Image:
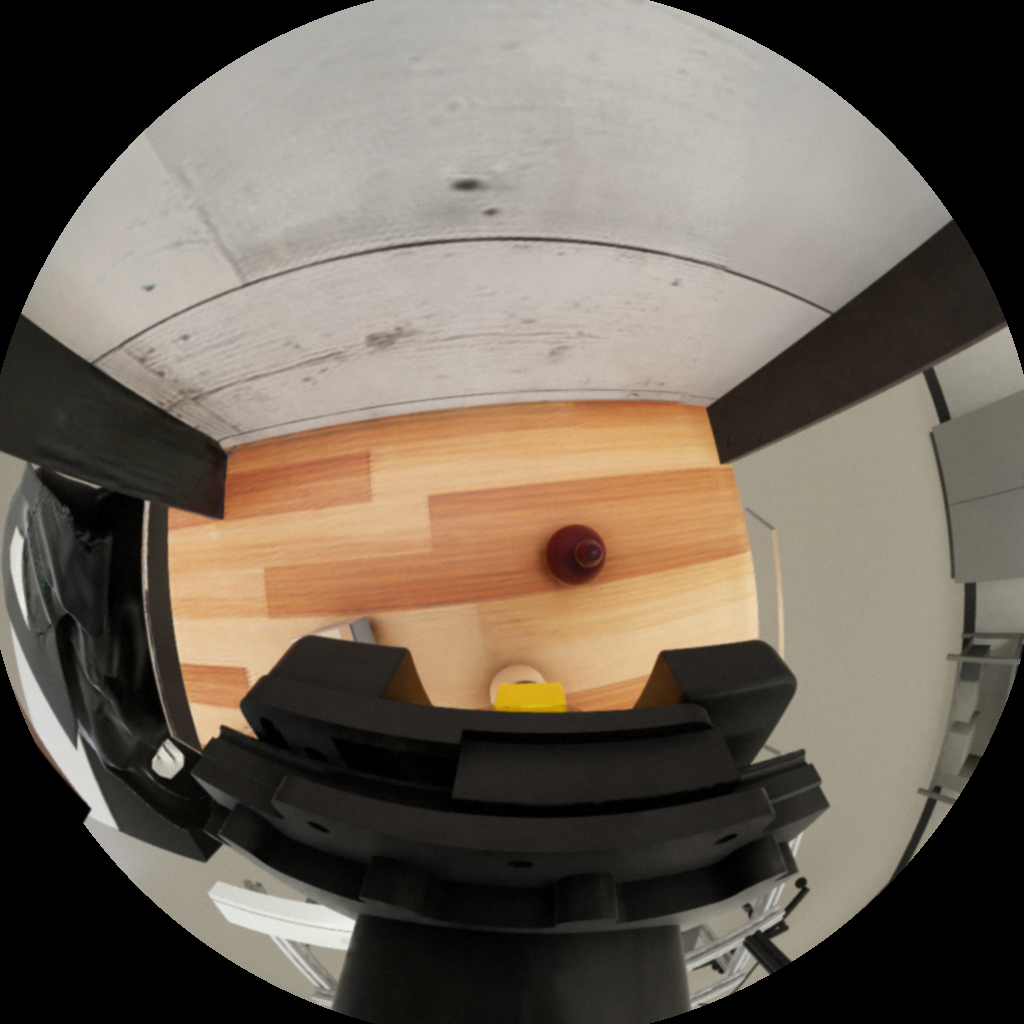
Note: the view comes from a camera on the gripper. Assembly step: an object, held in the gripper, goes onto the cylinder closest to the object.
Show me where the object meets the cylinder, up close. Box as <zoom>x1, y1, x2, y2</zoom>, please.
<zoom>440, 620, 590, 770</zoom>
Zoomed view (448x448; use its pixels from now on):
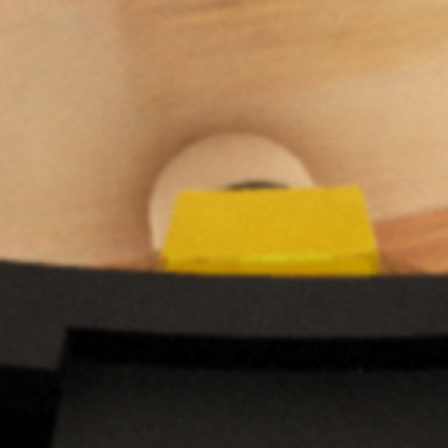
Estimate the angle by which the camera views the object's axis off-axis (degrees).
22.7
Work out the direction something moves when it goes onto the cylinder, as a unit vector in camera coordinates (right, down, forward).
[-0.10, 0.15, 0.98]
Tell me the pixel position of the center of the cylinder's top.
x=254, y=267
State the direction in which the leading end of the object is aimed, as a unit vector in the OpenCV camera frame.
[0.05, 0.15, 0.99]
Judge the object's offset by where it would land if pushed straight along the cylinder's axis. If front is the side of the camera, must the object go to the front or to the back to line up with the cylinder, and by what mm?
To the front, 0.9 mm.
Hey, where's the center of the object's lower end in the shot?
x=271, y=273
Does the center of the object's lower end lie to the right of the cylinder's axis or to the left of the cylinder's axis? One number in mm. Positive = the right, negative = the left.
+2.1
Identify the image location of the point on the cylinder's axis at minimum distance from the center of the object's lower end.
x=256, y=273
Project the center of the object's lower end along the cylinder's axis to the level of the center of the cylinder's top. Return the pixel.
x=269, y=267
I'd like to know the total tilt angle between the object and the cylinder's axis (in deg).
8.8
